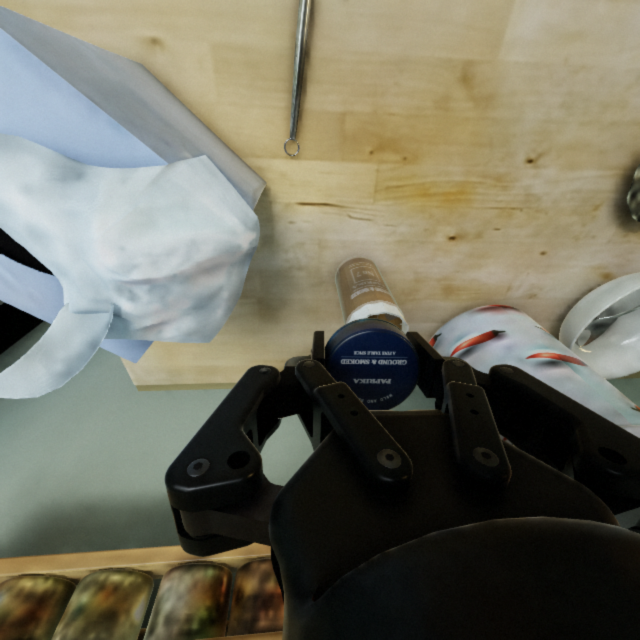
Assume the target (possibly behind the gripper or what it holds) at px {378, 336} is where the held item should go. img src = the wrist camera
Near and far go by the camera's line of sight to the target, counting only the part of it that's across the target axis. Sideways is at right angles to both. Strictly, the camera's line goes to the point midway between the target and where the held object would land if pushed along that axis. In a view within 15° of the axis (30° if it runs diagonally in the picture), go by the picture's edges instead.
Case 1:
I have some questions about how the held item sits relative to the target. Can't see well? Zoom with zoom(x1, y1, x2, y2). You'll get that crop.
zoom(200, 180, 430, 410)
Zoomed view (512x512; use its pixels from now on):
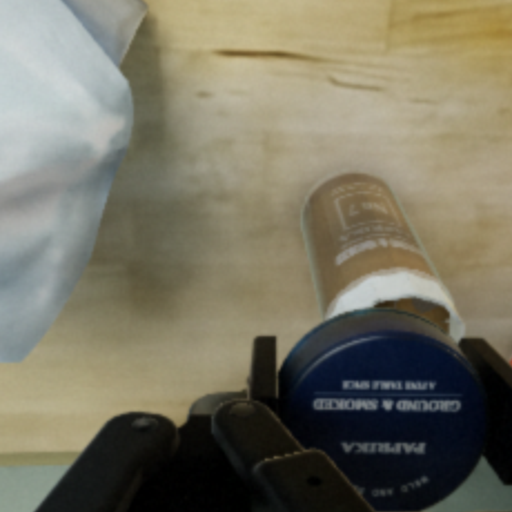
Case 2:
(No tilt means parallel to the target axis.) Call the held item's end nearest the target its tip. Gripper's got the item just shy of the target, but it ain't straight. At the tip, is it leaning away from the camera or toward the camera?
Away
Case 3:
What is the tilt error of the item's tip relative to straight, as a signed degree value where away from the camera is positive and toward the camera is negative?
+16°
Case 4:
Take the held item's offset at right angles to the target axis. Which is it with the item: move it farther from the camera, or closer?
Move it farther from the camera, 25 mm.
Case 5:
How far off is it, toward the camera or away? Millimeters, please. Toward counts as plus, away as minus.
+25 mm
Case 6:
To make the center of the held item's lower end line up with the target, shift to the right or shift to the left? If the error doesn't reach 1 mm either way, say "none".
right
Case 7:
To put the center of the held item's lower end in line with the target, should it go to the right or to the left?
right
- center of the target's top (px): (398, 349)
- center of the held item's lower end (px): (372, 401)
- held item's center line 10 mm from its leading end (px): (379, 419)
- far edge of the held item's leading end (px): (402, 479)
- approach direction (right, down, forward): [-0.07, -0.57, 0.82]
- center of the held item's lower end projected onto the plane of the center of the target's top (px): (343, 305)
